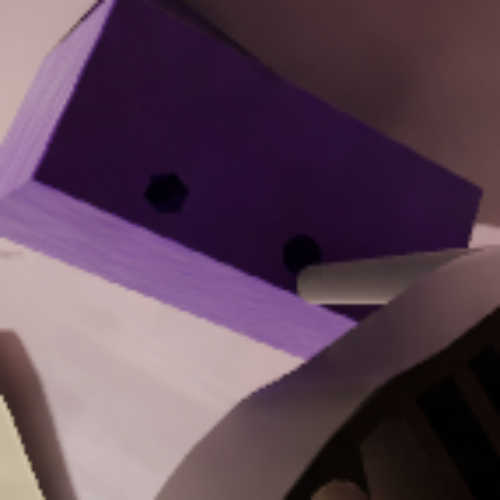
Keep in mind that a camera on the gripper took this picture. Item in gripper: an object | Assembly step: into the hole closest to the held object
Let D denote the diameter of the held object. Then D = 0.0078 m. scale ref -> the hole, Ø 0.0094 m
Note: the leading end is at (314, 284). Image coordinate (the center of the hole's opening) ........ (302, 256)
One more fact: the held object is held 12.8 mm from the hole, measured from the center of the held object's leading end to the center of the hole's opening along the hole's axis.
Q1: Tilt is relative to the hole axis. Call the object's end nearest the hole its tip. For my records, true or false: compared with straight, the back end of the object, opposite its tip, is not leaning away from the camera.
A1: True
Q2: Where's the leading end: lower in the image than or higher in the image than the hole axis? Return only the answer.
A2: lower
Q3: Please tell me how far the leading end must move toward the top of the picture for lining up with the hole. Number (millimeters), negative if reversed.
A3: 6
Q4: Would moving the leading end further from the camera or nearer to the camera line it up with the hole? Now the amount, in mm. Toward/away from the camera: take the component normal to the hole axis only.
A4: further, 6 mm
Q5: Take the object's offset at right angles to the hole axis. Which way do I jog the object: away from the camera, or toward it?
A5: away
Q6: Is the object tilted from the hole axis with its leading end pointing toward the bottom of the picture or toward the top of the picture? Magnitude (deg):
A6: up, 2°
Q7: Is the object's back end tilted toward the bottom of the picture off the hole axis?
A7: yes
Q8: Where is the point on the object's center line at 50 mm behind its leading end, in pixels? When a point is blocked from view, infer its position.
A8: (407, 279)
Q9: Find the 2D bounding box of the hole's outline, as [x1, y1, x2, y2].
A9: [283, 234, 321, 277]
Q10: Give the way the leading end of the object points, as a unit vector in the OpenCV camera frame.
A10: [-0.42, 0.14, 0.90]
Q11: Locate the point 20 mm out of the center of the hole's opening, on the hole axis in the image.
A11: (350, 244)
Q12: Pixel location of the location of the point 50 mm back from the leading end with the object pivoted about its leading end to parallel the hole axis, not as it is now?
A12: (461, 256)
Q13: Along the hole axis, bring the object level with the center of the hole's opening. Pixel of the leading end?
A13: (284, 290)
